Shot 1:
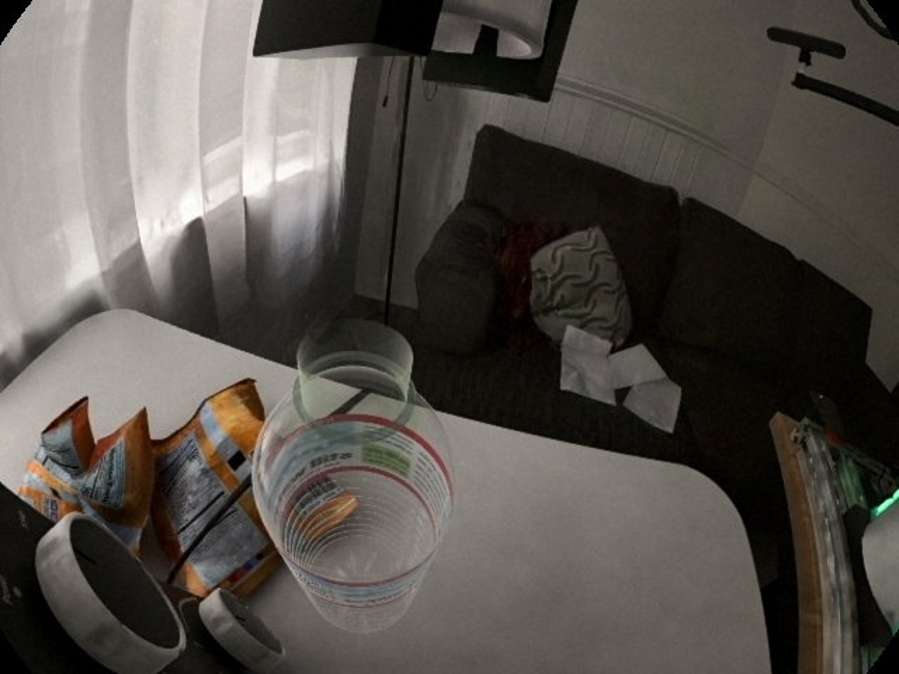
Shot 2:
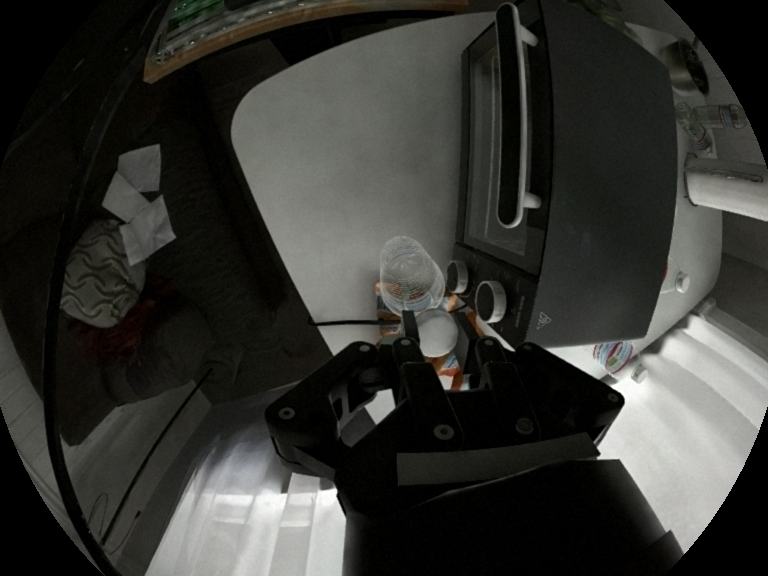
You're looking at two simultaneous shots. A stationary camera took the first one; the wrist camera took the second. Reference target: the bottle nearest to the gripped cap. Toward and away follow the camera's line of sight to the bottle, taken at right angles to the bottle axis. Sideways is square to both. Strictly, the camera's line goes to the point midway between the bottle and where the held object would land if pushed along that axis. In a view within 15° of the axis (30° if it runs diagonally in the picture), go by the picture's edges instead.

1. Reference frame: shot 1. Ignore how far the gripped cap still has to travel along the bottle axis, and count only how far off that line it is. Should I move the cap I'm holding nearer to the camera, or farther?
I should move it farther.
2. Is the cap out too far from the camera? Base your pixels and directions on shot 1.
No
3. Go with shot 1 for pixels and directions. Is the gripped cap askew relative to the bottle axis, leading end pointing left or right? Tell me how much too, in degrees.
0°
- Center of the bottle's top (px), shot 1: [354, 390]
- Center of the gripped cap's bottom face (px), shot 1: [436, 35]
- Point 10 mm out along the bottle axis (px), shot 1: [354, 356]
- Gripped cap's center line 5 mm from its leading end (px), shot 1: [443, 2]
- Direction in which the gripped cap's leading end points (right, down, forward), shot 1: [-0.17, 0.80, 0.57]
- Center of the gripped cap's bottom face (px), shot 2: [433, 328]
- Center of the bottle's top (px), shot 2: [417, 300]
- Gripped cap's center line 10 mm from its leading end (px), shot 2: [435, 337]
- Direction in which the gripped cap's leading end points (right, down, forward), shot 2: [0.00, -0.34, 0.94]
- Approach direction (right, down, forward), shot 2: [-0.02, -0.32, 0.95]
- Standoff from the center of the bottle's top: 69.0 mm
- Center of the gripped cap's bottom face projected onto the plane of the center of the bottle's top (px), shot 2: [417, 290]
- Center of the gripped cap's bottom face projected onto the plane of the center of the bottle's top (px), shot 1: [385, 410]
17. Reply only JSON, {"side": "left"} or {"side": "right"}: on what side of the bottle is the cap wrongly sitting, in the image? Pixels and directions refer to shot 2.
{"side": "right"}
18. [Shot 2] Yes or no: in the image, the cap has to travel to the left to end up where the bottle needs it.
Yes
